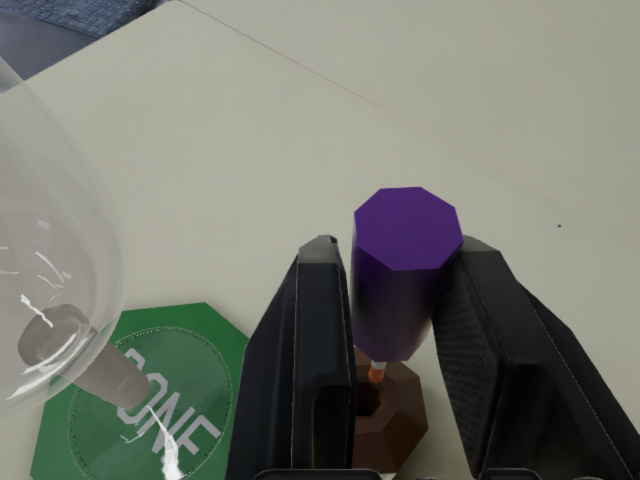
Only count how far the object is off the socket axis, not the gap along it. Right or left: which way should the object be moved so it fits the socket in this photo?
left
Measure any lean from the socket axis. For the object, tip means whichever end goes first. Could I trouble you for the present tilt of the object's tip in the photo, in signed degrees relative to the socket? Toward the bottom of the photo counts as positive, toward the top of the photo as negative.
+3°
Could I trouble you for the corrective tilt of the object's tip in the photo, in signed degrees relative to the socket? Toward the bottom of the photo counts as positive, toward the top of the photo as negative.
-3°
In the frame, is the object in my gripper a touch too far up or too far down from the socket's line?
up
